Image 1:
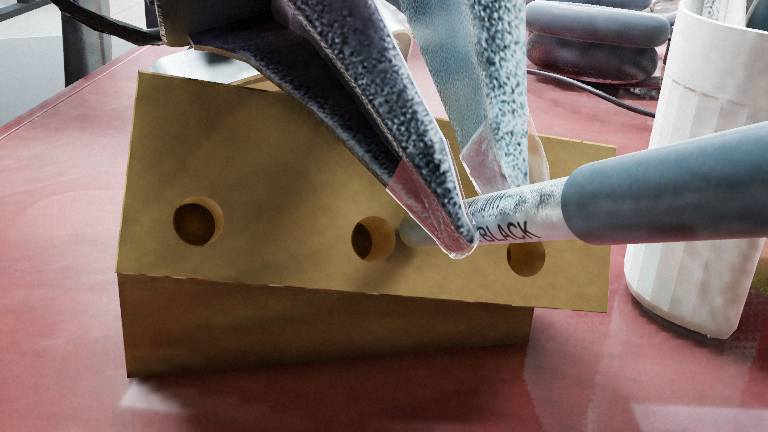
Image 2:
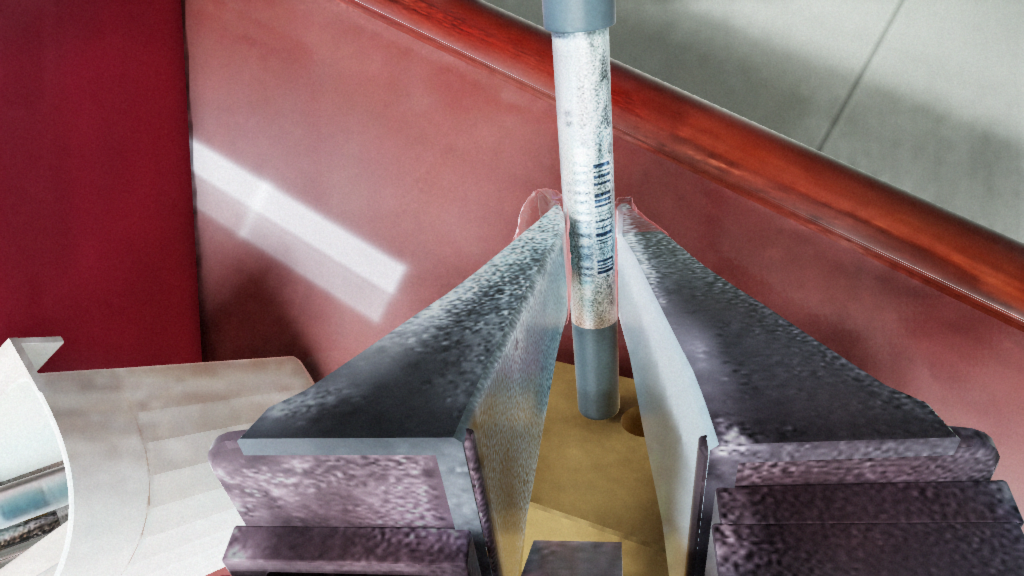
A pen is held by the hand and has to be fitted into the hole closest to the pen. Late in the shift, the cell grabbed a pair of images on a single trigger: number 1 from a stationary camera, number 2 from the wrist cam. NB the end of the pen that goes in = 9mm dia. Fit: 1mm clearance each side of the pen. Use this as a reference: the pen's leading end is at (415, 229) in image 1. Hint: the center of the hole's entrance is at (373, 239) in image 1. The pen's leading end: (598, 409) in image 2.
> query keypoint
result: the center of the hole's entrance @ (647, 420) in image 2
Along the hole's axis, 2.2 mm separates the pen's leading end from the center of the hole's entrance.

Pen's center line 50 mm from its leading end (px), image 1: (508, 216)
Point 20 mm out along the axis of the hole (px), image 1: (401, 235)
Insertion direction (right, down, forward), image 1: [-0.31, 0.07, 0.95]
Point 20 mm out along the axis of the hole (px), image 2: (644, 338)
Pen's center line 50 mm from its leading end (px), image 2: (587, 184)
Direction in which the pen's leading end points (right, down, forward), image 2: [0.09, 0.88, 0.47]
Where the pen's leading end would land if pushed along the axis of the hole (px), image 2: (599, 417)
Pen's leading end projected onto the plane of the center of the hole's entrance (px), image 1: (412, 230)
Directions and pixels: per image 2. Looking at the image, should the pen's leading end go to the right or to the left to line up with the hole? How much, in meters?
Right, 0.010 m
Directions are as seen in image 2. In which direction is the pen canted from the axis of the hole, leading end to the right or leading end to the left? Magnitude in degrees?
Left, 1°
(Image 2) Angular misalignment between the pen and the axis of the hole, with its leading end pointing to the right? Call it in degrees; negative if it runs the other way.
-1
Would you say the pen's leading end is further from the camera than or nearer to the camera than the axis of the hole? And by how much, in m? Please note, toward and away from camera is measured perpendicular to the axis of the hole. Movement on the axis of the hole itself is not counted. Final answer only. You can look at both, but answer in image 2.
Further, 0.002 m
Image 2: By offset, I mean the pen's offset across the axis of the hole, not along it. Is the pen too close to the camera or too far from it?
Too far
